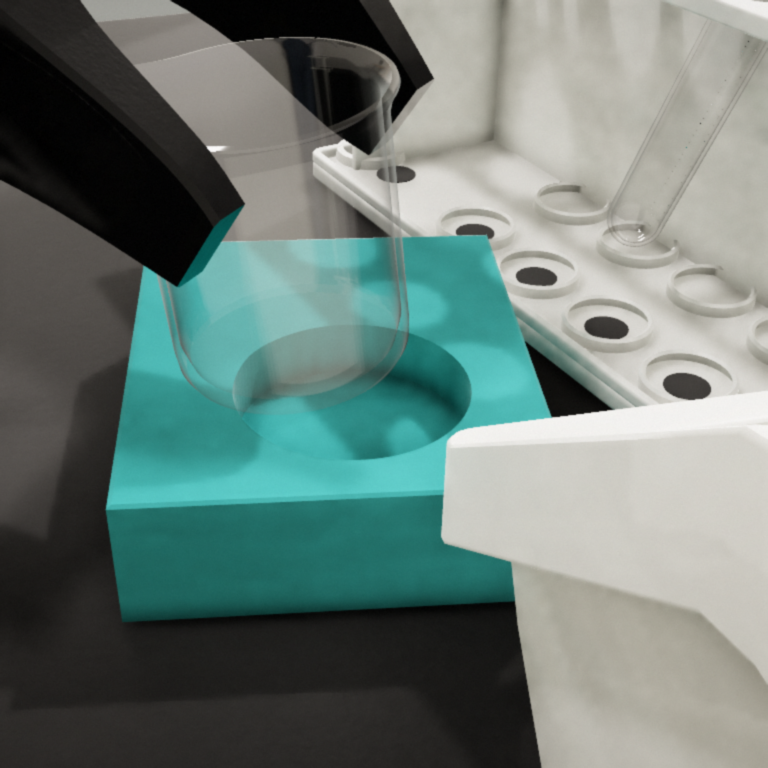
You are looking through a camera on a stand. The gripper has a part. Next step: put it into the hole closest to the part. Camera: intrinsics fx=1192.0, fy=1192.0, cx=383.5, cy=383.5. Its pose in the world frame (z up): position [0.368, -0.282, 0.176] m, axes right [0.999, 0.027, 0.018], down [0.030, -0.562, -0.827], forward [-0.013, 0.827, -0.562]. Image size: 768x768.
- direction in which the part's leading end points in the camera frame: [0.09, 0.81, 0.58]
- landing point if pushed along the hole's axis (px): (295, 371)

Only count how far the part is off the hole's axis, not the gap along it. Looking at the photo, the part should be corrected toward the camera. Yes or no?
Yes

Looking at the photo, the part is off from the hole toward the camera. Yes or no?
No

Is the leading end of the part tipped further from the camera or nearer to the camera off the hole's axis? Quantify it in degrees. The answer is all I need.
further, 1°

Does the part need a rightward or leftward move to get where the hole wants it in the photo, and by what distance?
Rightward, 11.3 mm

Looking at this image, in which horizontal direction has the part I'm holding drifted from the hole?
To the left.

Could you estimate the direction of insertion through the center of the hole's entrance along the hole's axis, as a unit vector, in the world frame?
[0.00, 0.00, -1.00]

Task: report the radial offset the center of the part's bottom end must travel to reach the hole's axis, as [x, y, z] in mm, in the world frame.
[11.7, -4.7, 0.0]
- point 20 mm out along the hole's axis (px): (352, 300)
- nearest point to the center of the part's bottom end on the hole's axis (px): (351, 363)
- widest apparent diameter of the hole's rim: 239 px
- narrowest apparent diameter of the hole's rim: 134 px

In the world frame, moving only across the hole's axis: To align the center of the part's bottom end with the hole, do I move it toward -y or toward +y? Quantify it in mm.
-y, 4.7 mm
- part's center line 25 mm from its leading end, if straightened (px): (291, 238)

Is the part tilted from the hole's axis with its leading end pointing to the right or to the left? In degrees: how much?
right, 6°

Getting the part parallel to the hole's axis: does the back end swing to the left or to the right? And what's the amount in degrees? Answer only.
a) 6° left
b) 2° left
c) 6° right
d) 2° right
c
